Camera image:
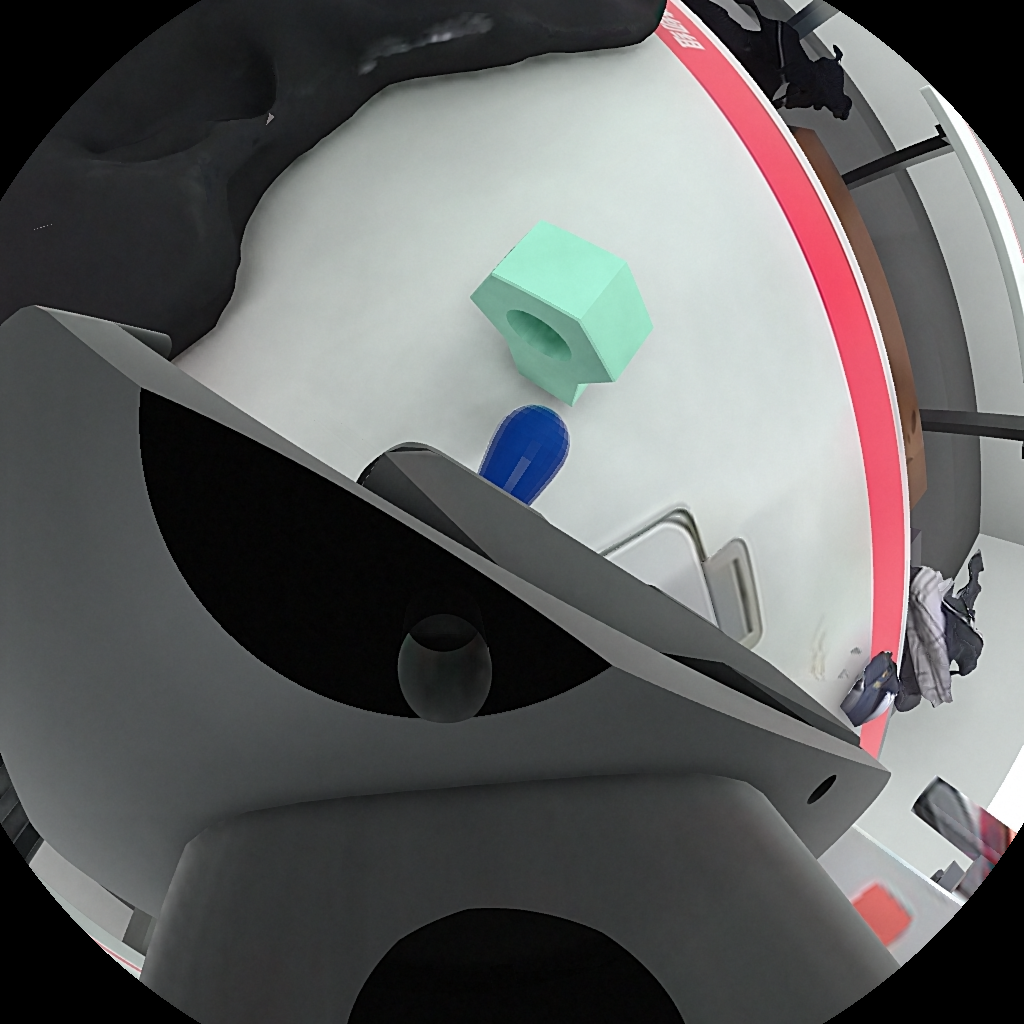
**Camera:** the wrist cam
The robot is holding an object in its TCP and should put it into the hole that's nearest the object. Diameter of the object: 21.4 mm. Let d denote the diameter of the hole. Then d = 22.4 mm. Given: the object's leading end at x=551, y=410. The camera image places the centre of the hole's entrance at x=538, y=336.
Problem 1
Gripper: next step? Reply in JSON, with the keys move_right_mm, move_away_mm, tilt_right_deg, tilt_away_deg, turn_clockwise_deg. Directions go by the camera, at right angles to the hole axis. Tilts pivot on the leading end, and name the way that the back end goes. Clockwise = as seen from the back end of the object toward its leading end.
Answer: {"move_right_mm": -15.6, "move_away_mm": -1.0, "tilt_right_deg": -5, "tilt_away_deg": 1, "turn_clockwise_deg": 0}
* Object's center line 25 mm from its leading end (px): x=505, y=486
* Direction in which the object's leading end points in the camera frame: [0.51, -0.86, -0.03]
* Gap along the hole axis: 15 mm
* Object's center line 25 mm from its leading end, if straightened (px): x=499, y=482
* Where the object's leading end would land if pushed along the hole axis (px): x=581, y=369
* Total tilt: 5°
